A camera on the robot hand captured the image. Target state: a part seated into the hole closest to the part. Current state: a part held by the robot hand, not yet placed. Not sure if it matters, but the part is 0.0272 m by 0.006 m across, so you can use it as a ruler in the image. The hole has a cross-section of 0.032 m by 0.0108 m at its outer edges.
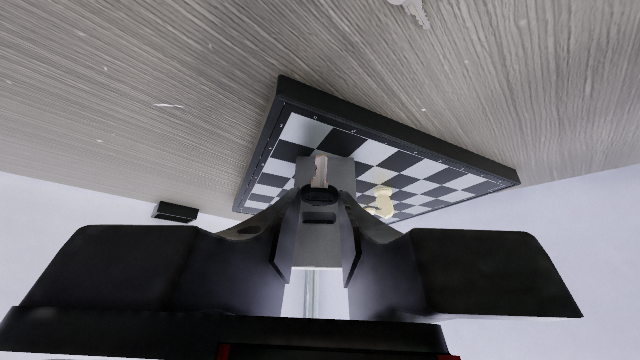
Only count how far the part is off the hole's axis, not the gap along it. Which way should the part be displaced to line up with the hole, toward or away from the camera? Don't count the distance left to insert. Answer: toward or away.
toward
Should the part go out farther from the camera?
No
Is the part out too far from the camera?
Yes
